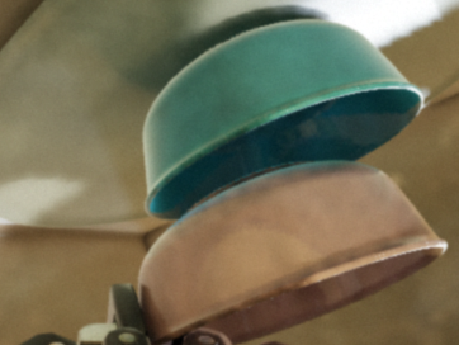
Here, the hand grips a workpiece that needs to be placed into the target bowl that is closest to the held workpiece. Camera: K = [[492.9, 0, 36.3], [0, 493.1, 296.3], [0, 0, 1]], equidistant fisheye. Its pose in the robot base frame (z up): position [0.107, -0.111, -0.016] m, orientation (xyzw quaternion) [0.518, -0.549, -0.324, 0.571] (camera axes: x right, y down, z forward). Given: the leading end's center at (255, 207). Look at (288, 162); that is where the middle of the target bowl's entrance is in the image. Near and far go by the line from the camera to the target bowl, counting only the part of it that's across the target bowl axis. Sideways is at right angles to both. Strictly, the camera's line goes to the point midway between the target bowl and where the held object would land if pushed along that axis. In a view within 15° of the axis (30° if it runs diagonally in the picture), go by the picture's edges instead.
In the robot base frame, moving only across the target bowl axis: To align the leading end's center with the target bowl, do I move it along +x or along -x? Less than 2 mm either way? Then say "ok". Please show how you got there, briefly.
Move right ≈ 18.0 mm, along [0.70, -0.71, 0.00]
Move farther from the camera ≈ 6.4 mm, along [-0.71, -0.70, 0.00]
x: 18.0 × 0.7 + 6.4 × -0.71 = 8.1 mm
=> +x
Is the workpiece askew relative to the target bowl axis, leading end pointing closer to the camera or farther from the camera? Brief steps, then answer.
If it were straight, the workpiece would be seen about 81° from end-on
It's seen about 72° from end-on
Its tail end leans 81 - 72 = 9° closer to the camera, so its leading end points farther from the camera
=> farther
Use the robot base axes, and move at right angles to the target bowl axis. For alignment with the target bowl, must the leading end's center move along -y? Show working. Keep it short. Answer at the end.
Move right ≈ 18.0 mm, along [0.70, -0.71, 0.00]
Move farther from the camera ≈ 6.4 mm, along [-0.71, -0.70, 0.00]
y: 18.0 × -0.71 + 6.4 × -0.7 = -17.3 mm
=> yes
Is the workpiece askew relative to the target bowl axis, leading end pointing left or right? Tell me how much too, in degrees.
1° left
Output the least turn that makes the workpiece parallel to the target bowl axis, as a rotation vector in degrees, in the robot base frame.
[5, -7, 0]
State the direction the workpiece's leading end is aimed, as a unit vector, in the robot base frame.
[-0.12, -0.09, -0.99]
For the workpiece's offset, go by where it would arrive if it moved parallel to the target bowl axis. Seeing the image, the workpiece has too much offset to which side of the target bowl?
The left
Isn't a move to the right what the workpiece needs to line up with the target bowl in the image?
Yes
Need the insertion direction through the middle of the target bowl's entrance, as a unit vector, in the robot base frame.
[0.00, 0.00, -1.00]
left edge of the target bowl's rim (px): (157, 217)
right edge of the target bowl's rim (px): (416, 111)
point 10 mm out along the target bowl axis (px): (298, 187)
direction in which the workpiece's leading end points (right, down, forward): [-0.23, -0.93, 0.27]
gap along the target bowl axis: 12.0 mm
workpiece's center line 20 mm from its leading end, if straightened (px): (275, 259)
